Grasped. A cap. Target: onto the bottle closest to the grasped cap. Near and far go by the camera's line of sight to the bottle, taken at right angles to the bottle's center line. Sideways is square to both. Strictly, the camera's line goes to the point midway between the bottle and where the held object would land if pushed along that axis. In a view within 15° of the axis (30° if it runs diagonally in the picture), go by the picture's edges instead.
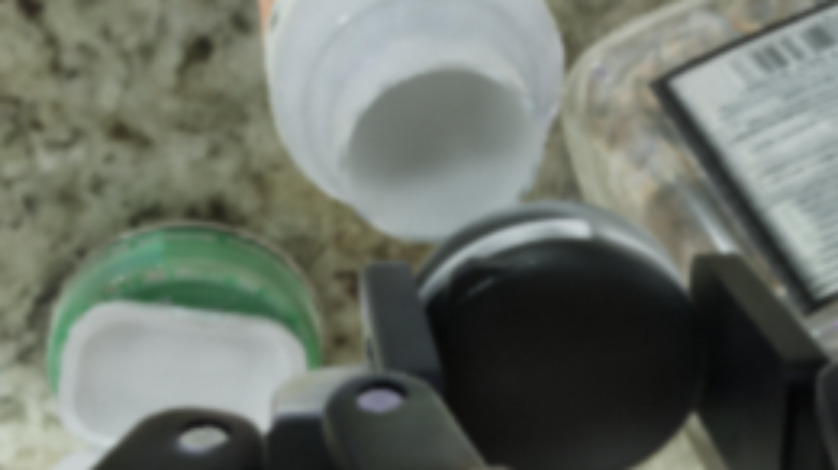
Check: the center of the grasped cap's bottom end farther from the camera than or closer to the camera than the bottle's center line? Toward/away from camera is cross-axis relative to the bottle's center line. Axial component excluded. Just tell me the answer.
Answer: Farther
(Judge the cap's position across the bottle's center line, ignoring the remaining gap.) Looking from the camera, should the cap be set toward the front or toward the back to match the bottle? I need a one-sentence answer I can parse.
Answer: It should be set toward the front.
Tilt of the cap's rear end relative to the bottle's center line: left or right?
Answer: Left
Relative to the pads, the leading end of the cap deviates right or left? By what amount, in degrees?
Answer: 1 deg right
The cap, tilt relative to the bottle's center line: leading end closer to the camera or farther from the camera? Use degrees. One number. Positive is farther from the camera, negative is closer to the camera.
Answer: 4
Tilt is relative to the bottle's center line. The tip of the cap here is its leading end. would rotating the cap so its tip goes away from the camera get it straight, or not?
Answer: no
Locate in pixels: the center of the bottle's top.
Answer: (441, 156)
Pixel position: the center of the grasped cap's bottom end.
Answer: (541, 321)
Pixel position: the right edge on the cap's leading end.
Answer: (680, 278)
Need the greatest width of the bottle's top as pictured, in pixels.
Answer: 208
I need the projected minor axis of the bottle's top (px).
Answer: 175
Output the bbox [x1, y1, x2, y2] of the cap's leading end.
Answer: [400, 198, 683, 430]
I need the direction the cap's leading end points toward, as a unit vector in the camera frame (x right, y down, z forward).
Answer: [0.00, -0.49, 0.87]
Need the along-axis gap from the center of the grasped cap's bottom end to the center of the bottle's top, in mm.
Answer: 24.1
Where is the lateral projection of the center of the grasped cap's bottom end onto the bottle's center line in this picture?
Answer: (470, 244)
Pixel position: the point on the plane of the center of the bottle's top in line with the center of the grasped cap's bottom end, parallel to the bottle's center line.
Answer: (505, 229)
